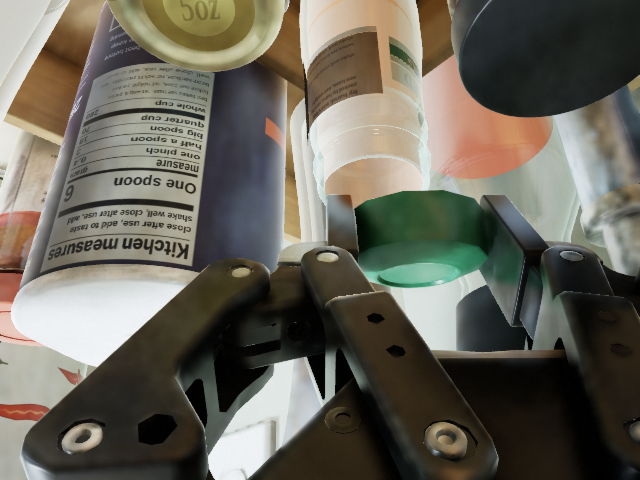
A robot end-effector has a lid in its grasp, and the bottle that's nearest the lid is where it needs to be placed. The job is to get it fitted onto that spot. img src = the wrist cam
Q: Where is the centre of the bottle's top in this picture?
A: x=373, y=189
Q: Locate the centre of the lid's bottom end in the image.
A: x=412, y=219
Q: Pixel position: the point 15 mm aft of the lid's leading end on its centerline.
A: x=416, y=267
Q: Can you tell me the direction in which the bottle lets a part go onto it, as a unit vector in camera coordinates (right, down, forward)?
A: [-0.02, -0.86, 0.51]
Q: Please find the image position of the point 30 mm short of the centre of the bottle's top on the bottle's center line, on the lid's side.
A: x=380, y=276
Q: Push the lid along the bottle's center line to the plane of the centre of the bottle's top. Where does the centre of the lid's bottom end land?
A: x=408, y=185
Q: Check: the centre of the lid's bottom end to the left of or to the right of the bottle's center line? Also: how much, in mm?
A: right, 10.8 mm
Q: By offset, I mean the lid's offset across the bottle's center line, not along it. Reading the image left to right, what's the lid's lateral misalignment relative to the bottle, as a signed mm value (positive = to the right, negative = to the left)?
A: +10.8 mm
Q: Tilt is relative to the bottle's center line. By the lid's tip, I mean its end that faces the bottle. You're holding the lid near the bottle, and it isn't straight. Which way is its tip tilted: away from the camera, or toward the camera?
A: toward
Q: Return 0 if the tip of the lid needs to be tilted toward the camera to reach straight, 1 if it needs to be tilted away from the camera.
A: 1
